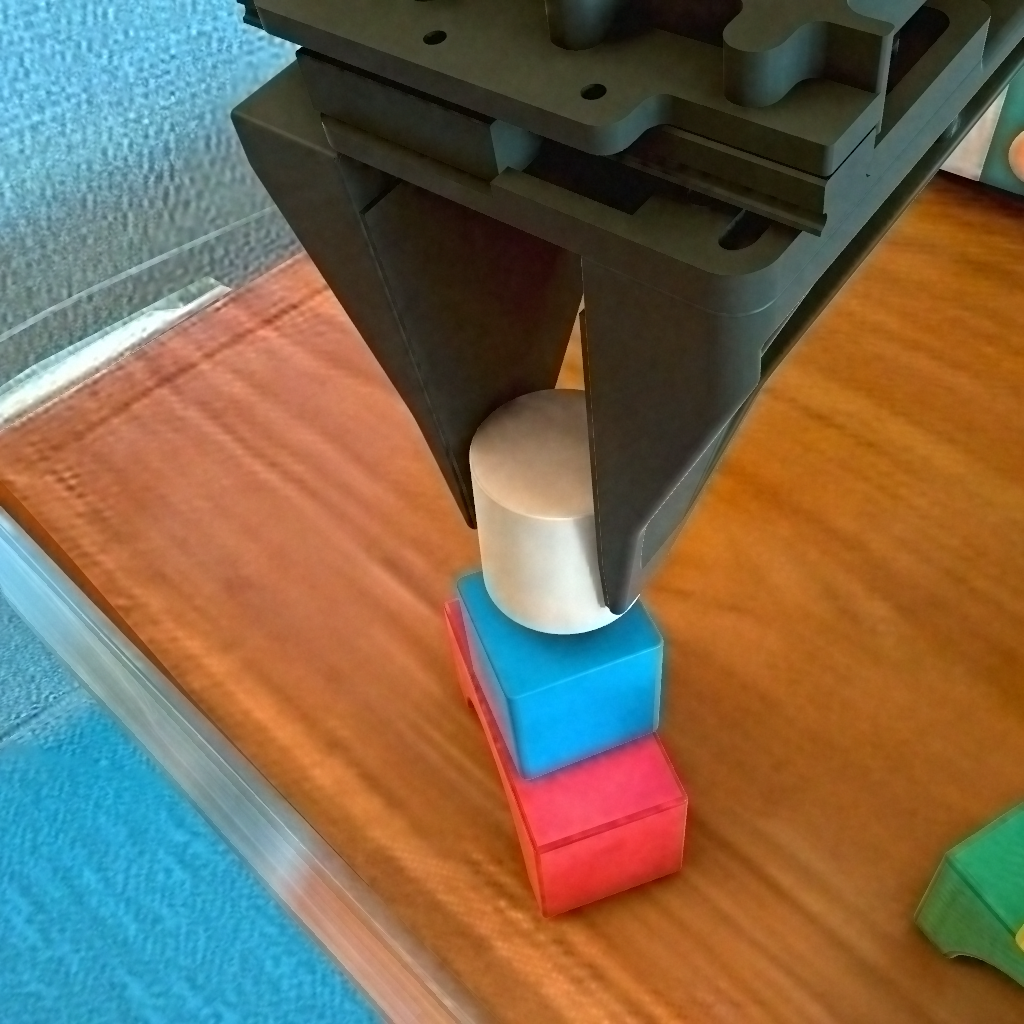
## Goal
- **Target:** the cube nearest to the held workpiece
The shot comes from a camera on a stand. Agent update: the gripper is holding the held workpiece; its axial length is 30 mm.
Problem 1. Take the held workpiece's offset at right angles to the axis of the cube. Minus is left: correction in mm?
-2 mm

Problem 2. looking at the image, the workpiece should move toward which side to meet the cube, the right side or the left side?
the left side

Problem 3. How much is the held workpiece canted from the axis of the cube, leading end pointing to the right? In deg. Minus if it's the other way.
-1.0

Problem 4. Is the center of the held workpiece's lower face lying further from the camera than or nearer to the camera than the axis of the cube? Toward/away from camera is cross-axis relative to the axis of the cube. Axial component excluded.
Further
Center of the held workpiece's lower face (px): (564, 568)
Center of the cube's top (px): (556, 610)
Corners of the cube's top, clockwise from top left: (452, 578), (600, 528), (666, 643), (507, 702)
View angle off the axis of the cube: 36.3°
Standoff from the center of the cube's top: 9 mm
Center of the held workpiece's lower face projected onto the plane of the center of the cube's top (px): (566, 598)
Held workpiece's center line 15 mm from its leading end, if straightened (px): (560, 512)
